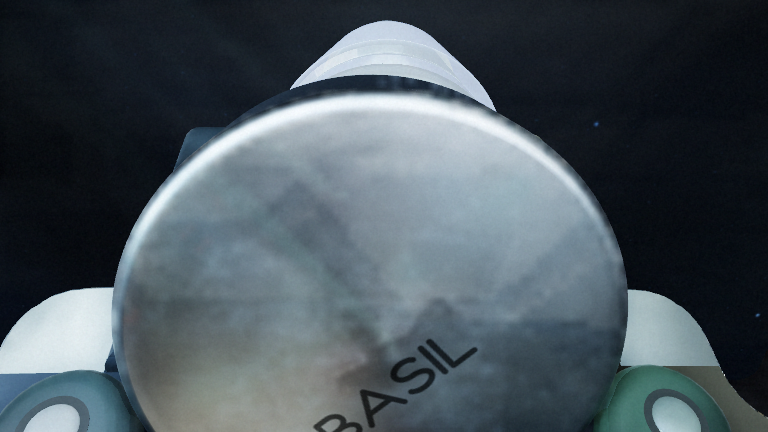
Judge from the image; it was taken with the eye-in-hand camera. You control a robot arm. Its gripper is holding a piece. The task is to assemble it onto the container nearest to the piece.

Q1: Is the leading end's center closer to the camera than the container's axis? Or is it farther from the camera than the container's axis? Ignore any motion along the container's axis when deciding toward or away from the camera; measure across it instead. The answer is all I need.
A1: farther
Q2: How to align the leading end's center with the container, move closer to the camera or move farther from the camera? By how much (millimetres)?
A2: 1 mm closer
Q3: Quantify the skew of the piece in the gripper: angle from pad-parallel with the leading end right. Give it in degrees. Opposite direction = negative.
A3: 0
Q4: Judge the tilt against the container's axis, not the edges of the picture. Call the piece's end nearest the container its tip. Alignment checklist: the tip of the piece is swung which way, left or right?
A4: left
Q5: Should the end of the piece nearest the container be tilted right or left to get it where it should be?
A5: right
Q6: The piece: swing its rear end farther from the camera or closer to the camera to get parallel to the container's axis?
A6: farther
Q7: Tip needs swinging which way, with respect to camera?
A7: Toward the camera.
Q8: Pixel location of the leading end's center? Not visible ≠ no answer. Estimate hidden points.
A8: (371, 281)
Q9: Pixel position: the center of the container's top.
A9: (386, 190)
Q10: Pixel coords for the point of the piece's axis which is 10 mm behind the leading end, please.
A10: (375, 333)
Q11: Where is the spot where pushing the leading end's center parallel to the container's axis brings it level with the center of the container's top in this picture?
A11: (376, 194)
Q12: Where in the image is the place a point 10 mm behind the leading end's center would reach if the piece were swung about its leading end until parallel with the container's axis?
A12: (369, 338)
